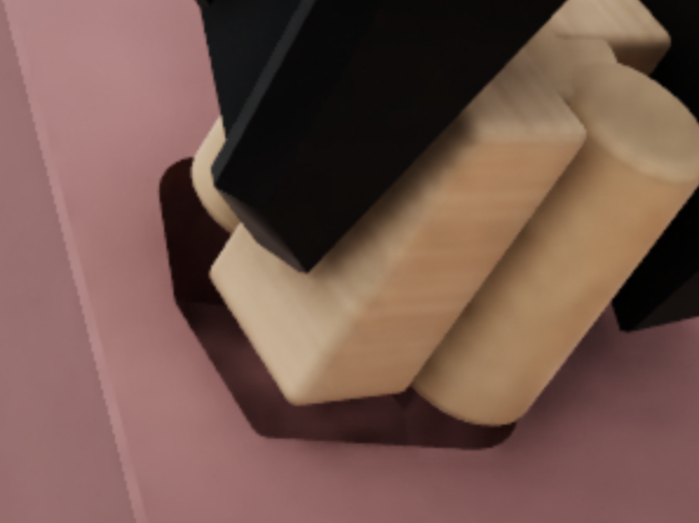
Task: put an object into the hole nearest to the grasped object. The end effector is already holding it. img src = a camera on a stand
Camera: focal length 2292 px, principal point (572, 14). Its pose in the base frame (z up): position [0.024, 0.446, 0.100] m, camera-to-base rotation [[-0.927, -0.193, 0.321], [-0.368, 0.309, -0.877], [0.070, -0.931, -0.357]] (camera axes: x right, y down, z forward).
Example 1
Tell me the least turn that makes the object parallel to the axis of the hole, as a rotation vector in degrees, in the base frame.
[-2, 1, -1]
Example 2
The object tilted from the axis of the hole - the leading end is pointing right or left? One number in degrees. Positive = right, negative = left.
-2
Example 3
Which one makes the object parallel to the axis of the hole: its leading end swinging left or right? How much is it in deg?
Right, 2 degrees
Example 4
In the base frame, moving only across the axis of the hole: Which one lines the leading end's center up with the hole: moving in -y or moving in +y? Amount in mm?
0 mm
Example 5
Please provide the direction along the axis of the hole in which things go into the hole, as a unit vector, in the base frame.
[0.45, 0.00, -0.89]
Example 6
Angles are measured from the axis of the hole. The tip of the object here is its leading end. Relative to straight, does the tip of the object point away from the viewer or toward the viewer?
toward
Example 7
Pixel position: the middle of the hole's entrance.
(346, 301)
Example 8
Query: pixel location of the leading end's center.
(364, 288)
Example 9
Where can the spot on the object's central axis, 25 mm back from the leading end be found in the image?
(534, 42)
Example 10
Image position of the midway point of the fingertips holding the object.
(432, 167)
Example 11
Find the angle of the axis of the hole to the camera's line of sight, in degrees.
53 degrees
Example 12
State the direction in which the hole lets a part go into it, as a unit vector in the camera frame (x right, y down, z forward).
[-0.48, 0.74, 0.46]
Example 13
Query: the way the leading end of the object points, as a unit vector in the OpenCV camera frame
[-0.52, 0.74, 0.43]
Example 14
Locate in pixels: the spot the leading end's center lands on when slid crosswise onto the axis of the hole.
(357, 284)
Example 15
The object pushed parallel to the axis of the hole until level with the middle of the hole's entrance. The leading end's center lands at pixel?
(353, 305)
